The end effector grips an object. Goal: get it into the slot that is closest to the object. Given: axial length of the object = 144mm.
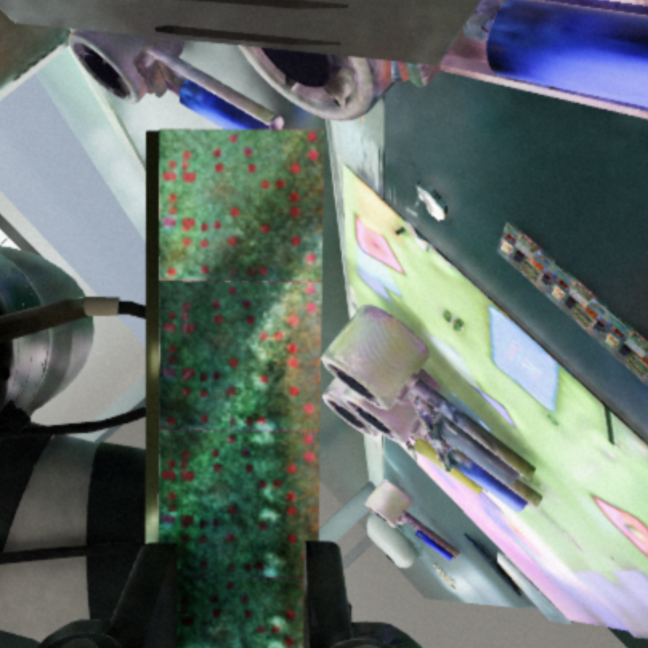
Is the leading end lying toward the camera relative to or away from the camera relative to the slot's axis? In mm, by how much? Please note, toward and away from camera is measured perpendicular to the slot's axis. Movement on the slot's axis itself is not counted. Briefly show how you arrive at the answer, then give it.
Leading end at (234, 130), slot at (246, 37)
Gap along the axis ≈ 16.7 mm
Pushed straight in, it lands at (243, 41)
Its miss has a component of 4.7 px away from the camera
Scale that way ≈ 1.55 px/mm
Offset = 4.7 / 1.55 = 3.0 mm
Answer: away, 3.0 mm
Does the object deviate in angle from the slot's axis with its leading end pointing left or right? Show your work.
Leading end at (234, 130)
50 mm back along its center line: (232, 393)
If it were straight, that would be at (206, 392)
The difference has a component of 25.7 px right
At about 5.22 px/mm, that's 25.7 / 5.22 = 4.9 mm
Its back end leans asin(4.9 / 50) = 6° that way, so its leading end points left
Answer: left
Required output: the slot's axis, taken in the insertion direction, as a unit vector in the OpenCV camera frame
[0.11, -0.99, -0.04]
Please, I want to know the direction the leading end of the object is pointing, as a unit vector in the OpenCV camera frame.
[0.01, -1.00, -0.06]
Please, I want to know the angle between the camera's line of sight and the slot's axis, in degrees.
74 degrees
